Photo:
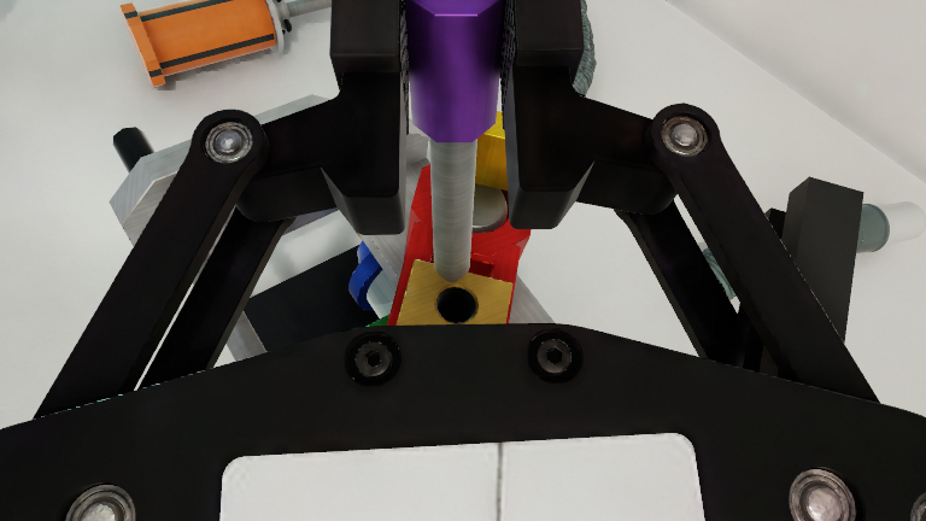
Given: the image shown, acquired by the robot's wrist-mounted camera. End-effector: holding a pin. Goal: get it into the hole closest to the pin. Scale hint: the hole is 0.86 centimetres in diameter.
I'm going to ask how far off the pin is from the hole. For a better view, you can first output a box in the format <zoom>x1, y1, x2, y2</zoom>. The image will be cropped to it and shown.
<zoom>360, 210, 550, 400</zoom>
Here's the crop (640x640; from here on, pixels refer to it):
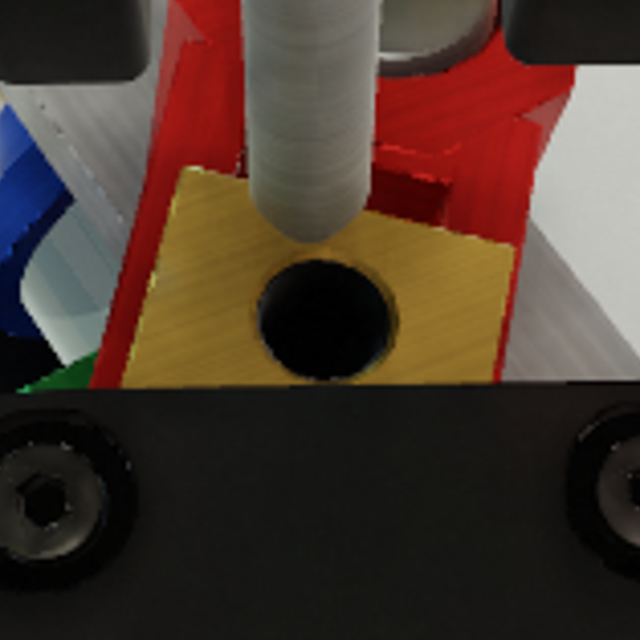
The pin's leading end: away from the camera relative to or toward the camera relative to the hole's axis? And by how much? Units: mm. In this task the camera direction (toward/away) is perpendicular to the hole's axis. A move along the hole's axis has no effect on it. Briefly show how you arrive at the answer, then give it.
Lower end at x=308, y=212, hole at x=324, y=317
Gap along the axis ≈ 3.8 mm
Pushed straight in, it lands at x=301, y=238
Its miss has a component of 70.0 px away from the camera
Scale that way ≈ 12.87 px/mm
Offset = 70.0 / 12.87 = 5.4 mm
Final answer: Away, 5.4 mm
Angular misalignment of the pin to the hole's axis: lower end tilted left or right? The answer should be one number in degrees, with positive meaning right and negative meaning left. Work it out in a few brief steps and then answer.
Lower end at x=308, y=212
20 mm back along its center line: x=310, y=49
If it were straight, that would be at x=352, y=53
The difference has a component of 41.4 px left
At about 16.77 px/mm, that's 41.4 / 16.77 = 2.5 mm
Its tail end leans asin(2.5 / 20) = 7° that way, so its lower end points right
Final answer: 7
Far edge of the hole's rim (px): x=340, y=262
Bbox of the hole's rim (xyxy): [259, 259, 388, 377]
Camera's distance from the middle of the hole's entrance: 14.8 cm
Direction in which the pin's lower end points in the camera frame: [-0.02, 0.51, 0.86]
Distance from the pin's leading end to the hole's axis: 6.2 mm
